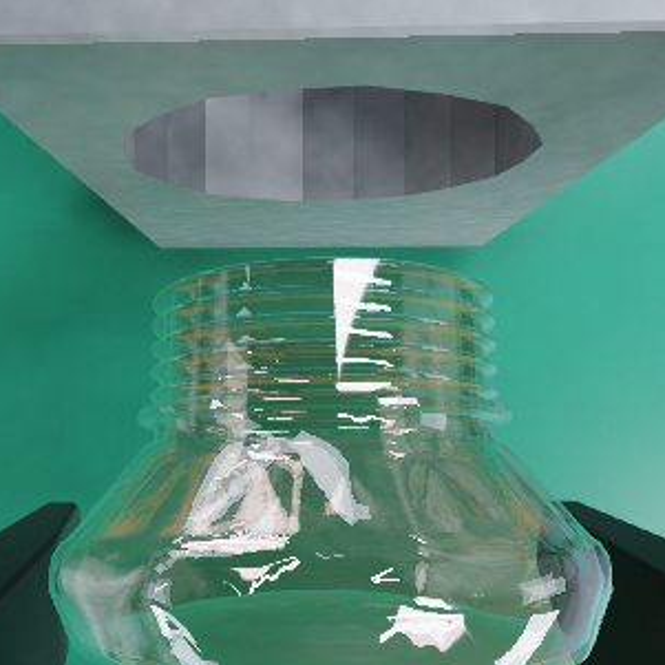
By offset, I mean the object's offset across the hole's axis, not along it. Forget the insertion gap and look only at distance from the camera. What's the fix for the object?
Move it away from the camera.
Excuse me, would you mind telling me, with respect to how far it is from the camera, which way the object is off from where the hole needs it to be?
Too near the camera
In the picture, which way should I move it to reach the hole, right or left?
right
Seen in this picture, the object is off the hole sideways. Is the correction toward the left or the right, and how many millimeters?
Toward the right, 0.8 mm
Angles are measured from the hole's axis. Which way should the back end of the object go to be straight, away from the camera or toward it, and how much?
Away from the camera, 10 degrees.
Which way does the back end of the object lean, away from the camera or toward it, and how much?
Toward the camera, 10 degrees.
